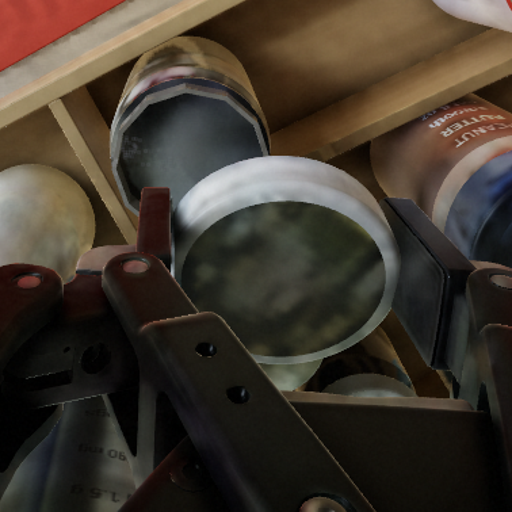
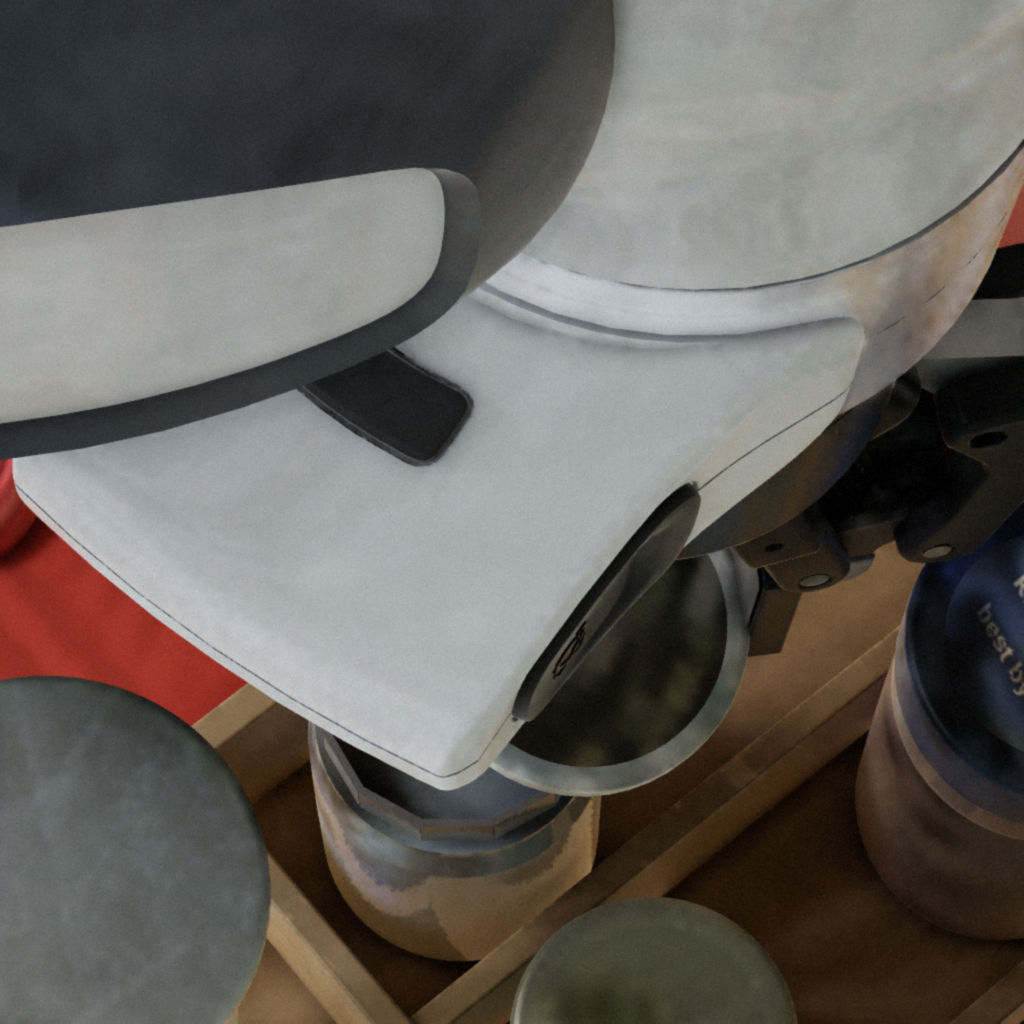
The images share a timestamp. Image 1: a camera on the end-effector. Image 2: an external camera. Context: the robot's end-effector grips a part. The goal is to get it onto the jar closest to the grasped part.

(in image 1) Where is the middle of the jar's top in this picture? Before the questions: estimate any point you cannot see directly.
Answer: [190, 165]
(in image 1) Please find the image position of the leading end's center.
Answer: [274, 248]
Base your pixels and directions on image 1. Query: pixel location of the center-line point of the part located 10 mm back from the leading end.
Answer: [279, 277]
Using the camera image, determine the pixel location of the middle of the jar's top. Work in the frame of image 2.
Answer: [456, 698]
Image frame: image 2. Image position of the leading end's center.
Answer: [580, 631]
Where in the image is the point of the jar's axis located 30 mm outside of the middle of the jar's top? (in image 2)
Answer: [453, 639]
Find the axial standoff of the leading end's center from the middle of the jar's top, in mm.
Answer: 40.8
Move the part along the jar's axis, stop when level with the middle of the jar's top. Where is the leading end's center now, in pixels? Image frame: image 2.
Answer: [576, 712]
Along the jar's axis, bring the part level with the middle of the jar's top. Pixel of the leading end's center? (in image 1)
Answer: [256, 187]
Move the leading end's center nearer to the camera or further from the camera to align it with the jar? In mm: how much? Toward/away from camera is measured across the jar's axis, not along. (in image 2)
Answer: 2.6 mm further
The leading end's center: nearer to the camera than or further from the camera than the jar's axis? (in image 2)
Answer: nearer
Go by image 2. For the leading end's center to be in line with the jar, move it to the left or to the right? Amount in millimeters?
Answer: 21.3 mm left
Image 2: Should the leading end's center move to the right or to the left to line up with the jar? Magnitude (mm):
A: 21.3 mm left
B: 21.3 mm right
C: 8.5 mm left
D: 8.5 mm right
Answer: A
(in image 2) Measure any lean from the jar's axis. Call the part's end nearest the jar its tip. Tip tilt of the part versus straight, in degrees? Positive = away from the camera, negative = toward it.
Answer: +14°
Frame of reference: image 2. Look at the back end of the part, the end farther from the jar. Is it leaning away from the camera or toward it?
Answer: Toward it
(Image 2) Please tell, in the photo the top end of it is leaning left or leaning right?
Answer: right
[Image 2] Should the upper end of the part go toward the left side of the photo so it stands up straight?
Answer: Yes
